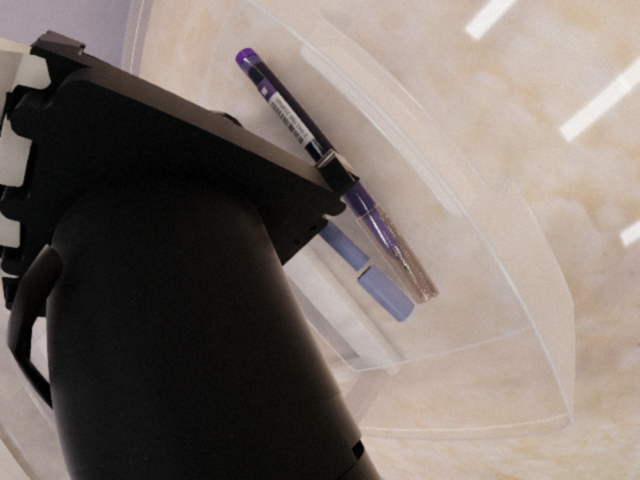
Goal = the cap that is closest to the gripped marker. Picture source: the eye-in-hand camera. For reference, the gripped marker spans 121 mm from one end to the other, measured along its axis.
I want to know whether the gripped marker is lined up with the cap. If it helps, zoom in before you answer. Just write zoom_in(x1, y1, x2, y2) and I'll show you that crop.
zoom_in(310, 210, 410, 310)
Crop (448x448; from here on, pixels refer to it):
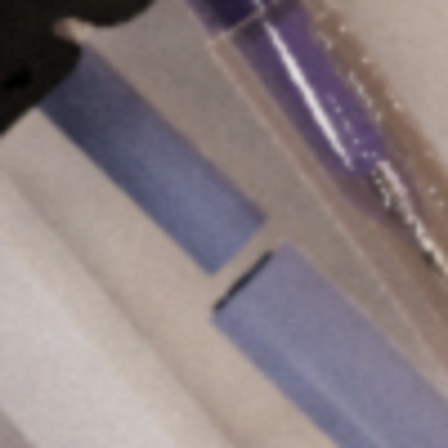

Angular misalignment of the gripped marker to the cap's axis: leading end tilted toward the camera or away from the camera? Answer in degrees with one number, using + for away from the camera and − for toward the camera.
0

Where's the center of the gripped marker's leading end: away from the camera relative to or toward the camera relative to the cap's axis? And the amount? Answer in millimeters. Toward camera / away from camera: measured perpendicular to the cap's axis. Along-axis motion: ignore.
Can't tell exactly from this view: somewhere between 10 mm toward and 17 mm away. I'd look again from closer, or from another side.
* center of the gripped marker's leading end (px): (240,246)
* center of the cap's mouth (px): (242,281)
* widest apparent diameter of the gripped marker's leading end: 85 px
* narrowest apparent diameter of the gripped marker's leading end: 5 px
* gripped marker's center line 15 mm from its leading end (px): (139,149)
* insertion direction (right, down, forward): [0.71, 0.70, -0.11]
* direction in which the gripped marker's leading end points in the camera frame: [0.71, 0.69, -0.10]
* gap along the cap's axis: 3 mm
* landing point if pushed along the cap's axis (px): (259,265)
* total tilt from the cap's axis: 1°
